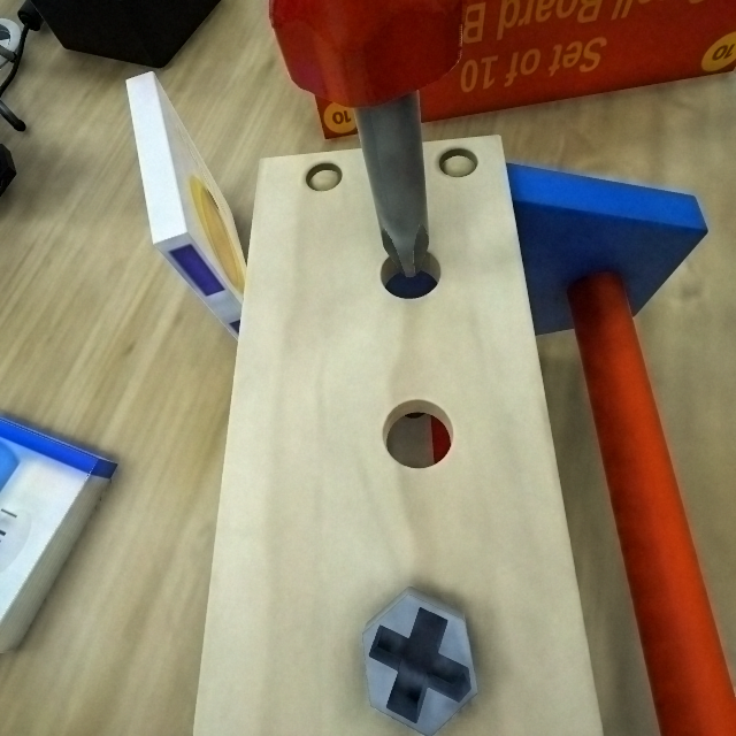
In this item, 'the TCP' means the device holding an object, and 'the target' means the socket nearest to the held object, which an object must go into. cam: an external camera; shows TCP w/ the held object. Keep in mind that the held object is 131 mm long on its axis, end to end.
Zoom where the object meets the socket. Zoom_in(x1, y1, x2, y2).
zoom_in(320, 160, 490, 330)
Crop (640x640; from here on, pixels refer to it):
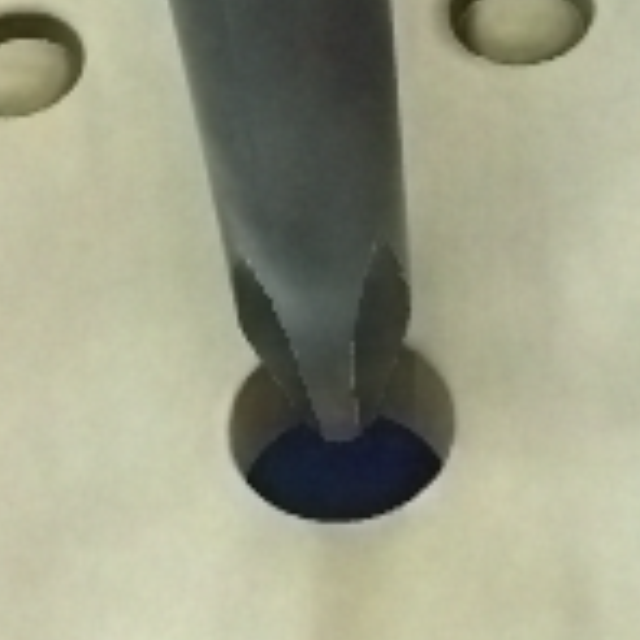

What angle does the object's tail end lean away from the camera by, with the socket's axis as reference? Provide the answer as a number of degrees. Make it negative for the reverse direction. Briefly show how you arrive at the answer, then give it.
If it were straight, the object would be seen about 35° from end-on
It's seen about 35° from end-on
Its tail end leans 35 - 35 = 0°
Answer: 0

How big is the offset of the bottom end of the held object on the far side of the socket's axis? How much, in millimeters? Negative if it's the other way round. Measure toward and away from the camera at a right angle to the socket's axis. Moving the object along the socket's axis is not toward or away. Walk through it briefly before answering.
Leading end at [341, 417], socket at [341, 423]
Gap along the axis ≈ 1.1 mm
Pushed straight in, it lands at [342, 426]
Its miss has a component of 3.2 px toward the camera
Scale that way ≈ 12.81 px/mm
Offset = 3.2 / 12.81 = 0.2 mm
Answer: -0.2

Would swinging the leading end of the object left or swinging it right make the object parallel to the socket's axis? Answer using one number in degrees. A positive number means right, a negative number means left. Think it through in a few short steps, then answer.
Leading end at [341, 417]
30 mm back along its center line: [288, 57]
If it were straight, that would be at [323, 56]
The difference has a component of 34.3 px left
At about 20.68 px/mm, that's 34.3 / 20.68 = 1.7 mm
Its tail end leans asin(1.7 / 30) = 3° that way, so its leading end points right
Answer: -3

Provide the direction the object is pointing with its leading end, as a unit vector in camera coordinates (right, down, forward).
[0.17, 0.39, 0.91]

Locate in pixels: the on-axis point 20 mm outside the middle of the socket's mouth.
[329, 211]
